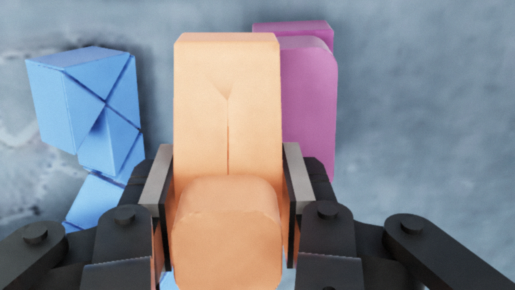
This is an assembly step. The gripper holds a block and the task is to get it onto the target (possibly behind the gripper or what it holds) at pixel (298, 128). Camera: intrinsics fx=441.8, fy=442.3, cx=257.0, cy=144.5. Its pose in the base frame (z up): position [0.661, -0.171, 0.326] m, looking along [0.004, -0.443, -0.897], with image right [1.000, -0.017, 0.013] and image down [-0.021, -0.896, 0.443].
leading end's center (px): [230, 123]
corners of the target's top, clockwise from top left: [256, 49], [340, 46], [333, 195], [262, 198]
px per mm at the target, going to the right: 2.7
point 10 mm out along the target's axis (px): [300, 140]
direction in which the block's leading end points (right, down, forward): [-0.04, -0.38, 0.92]
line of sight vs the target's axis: 24.8°
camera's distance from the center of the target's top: 16.6 cm
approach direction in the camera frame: [-0.01, -0.44, 0.90]

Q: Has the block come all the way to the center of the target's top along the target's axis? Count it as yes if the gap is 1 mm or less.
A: no
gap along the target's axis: 0.0051 m
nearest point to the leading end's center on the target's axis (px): [299, 134]
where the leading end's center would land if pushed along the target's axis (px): [230, 117]

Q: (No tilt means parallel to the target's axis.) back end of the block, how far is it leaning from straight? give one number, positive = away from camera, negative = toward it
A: -3.7°

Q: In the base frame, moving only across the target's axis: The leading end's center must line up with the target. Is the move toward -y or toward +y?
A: -y

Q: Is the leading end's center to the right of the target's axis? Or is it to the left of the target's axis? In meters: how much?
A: left, 0.0246 m

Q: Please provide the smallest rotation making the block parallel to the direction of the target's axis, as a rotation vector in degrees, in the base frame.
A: [4, -1, 0]

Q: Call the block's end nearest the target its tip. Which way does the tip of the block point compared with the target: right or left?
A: Left

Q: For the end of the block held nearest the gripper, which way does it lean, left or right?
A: right

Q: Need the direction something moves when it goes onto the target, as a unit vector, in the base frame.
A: [0.00, 0.00, -1.00]

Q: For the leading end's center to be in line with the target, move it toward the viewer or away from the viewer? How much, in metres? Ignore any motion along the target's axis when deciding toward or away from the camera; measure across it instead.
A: away, 0.0062 m

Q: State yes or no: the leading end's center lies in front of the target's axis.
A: yes

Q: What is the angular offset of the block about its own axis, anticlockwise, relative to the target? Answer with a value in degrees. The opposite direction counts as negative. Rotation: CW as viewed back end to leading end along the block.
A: -2.4

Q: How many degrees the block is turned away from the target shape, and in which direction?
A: 2.4° clockwise

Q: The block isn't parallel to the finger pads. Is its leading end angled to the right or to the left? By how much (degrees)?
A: right, 0.4°
